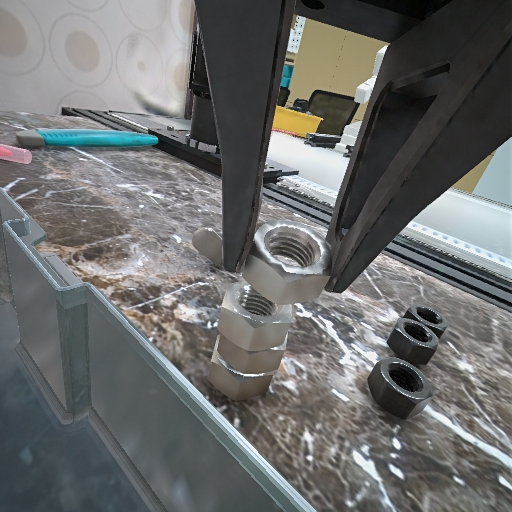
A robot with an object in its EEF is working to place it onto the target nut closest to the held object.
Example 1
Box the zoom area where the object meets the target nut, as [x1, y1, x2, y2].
[190, 220, 380, 410]
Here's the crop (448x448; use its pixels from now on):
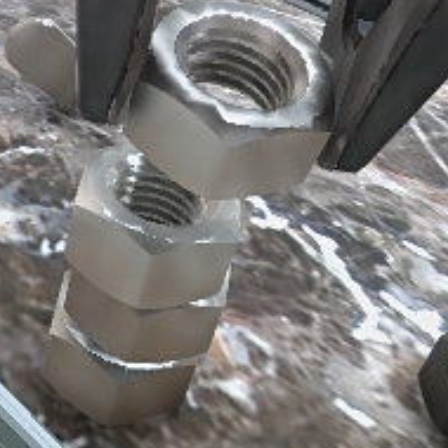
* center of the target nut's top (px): [163, 187]
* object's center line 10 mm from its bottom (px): [237, 73]
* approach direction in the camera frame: [-0.22, 0.86, 0.47]
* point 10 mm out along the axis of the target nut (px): [179, 131]
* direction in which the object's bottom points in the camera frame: [-0.21, 0.71, 0.68]
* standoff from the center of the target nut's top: 1.45 cm
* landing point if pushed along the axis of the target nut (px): [189, 211]

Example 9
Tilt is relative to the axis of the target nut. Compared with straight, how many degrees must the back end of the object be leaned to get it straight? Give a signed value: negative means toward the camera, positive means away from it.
+15°

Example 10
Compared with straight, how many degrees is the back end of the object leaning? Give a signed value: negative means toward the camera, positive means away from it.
-15°

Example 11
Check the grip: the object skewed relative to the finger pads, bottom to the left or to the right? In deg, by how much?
right, 1°

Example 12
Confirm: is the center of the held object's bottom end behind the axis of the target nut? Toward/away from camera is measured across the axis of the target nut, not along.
no

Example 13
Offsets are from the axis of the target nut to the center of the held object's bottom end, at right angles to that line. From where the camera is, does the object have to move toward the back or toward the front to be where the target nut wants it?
back
